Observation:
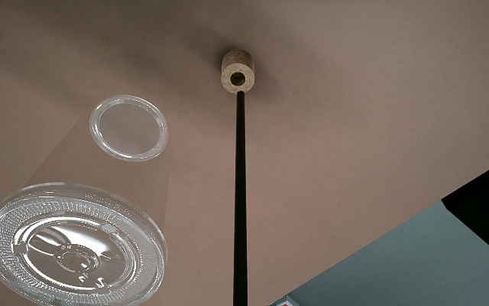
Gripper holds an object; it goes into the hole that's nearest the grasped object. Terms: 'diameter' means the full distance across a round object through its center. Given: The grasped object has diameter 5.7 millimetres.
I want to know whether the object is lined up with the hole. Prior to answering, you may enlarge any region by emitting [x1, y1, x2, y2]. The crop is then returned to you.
[200, 30, 300, 130]
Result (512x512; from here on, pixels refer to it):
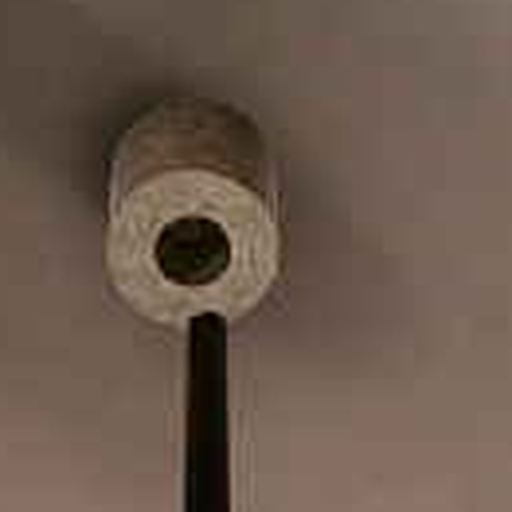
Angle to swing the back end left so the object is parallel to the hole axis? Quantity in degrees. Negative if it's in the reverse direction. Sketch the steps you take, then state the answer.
Leading end at [206, 329]
30 mm back along its center line: [206, 449]
If it were straight, that would be at [206, 441]
The difference has a component of 0.6 px right
At about 8.01 px/mm, that's 0.6 / 8.01 = 0.1 mm
Its back end leans asin(0.1 / 30) = 0° that way
So: 0
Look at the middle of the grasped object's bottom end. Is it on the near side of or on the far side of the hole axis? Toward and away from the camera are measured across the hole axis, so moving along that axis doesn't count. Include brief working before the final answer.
Leading end at [206, 329], hole at [192, 251]
Gap along the axis ≈ 15.3 mm
Pushed straight in, it lands at [207, 278]
Its miss has a component of 26.5 px to the far side
Scale that way ≈ 6.46 px/mm
Offset = 26.5 / 6.46 = 4.1 mm
So: far side
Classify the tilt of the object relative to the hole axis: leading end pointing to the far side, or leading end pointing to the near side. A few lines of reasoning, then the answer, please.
Leading end at [206, 329]
30 mm back along its center line: [206, 449]
If it were straight, that would be at [206, 441]
The difference has a component of 8.0 px to the far side
At about 6.92 px/mm, that's 8.0 / 6.92 = 1.2 mm
Its back end leans asin(1.2 / 30) = 2° that way, so its leading end points to the near side
So: near side
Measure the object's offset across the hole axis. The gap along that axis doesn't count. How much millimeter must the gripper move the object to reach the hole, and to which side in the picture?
2.1 mm to the left
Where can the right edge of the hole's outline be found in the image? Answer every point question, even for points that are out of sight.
[232, 252]
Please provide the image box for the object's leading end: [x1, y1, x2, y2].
[185, 310, 227, 347]
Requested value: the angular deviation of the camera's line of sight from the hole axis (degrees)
26°
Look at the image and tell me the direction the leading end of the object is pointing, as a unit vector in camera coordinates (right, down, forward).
[-0.01, -0.61, 0.79]
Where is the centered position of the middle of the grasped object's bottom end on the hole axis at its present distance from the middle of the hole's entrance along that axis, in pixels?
[191, 301]
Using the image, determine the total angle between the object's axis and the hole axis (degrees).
2°
